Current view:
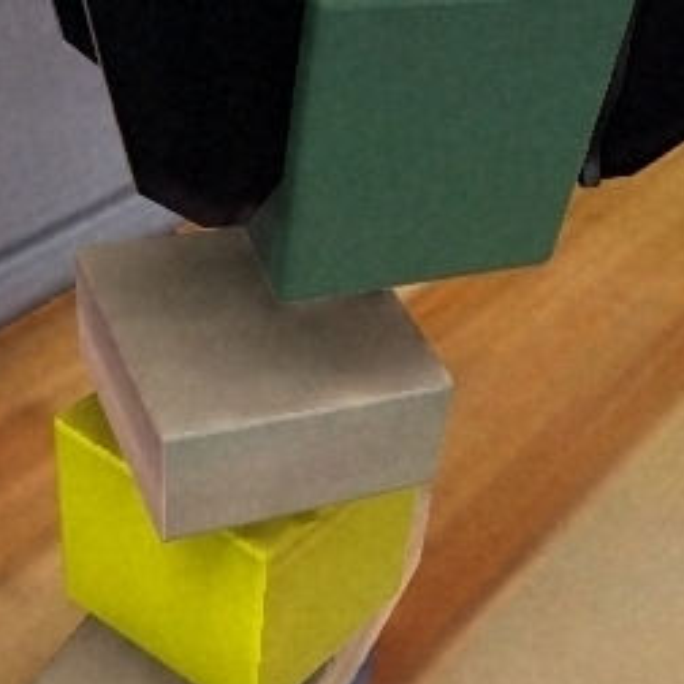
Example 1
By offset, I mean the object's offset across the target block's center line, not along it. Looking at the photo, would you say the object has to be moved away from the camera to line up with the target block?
No
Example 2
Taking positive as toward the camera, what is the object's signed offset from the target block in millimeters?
-4.0 mm
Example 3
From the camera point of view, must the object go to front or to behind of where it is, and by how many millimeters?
To front, 4.0 mm
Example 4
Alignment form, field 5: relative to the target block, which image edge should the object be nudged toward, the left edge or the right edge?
Left edge
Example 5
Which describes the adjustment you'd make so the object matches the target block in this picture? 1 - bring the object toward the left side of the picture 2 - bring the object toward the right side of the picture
1
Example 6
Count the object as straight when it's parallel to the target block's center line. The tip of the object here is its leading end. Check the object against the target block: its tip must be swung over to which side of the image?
Right
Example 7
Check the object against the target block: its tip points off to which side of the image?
Left
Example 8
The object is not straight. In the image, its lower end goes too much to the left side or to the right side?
left
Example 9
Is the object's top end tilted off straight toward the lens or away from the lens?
Toward the lens, 7.1 degrees.
